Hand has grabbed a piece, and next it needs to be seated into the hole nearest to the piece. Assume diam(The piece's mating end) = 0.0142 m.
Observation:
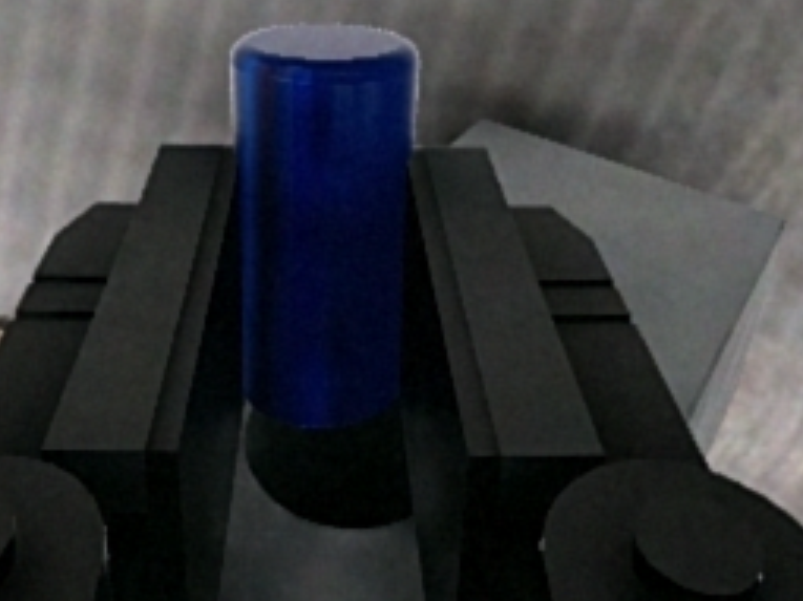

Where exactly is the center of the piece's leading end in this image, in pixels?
(320, 379)
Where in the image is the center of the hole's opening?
(350, 436)
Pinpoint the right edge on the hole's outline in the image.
(457, 442)
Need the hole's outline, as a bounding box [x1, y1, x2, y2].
[243, 361, 457, 529]
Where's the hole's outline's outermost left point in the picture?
(244, 431)
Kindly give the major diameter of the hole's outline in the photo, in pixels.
214 px
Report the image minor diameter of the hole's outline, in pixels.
166 px
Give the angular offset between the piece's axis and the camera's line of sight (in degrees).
57°
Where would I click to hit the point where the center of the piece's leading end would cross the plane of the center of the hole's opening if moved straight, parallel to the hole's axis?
(318, 438)
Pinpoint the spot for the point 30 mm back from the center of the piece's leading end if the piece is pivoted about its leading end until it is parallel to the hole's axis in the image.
(330, 69)
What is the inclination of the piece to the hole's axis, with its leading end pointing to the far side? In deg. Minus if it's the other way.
-11
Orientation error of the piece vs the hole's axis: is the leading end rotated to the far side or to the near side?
near side
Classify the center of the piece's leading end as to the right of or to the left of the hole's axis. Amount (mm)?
left, 2.9 mm
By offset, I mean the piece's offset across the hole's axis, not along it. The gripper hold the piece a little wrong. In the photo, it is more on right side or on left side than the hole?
Left side
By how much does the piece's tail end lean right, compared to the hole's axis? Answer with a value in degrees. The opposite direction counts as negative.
-1
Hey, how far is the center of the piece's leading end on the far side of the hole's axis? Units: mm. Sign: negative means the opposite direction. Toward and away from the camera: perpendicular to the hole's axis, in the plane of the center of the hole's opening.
-0.4
